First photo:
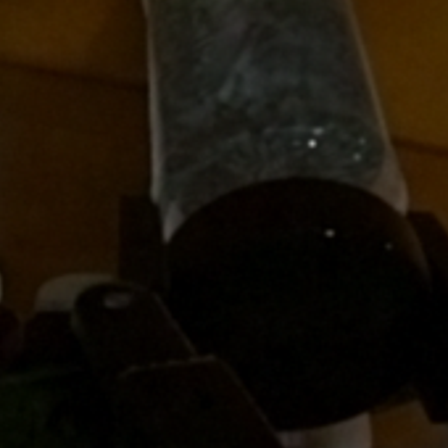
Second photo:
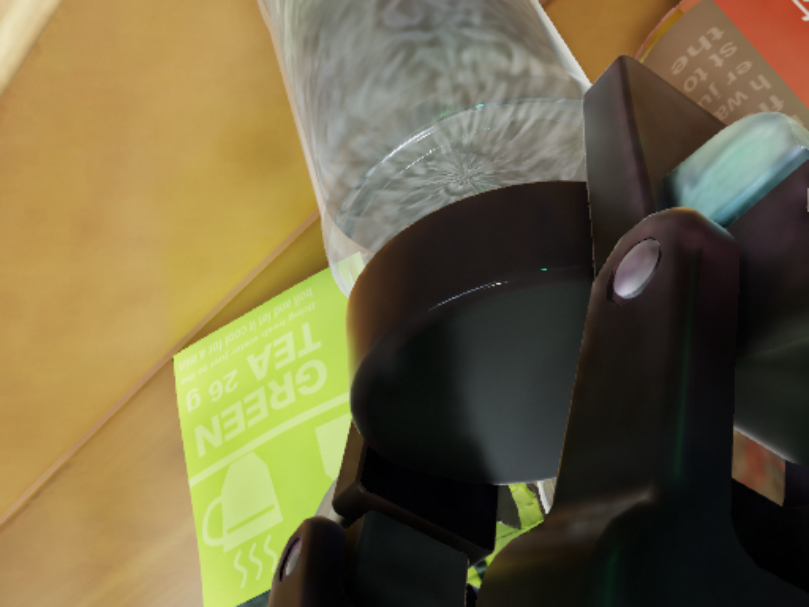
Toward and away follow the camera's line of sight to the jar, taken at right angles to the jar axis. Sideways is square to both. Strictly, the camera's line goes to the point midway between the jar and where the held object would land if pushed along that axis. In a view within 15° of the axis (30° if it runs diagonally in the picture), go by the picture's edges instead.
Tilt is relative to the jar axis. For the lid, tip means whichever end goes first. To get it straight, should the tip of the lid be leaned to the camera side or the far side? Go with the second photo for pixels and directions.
Lean it 8° to the camera side.

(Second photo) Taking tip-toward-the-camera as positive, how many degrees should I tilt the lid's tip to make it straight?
8 degrees

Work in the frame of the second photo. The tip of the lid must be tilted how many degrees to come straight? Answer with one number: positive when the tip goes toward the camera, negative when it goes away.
+8°

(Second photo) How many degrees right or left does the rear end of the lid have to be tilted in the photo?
8° right.
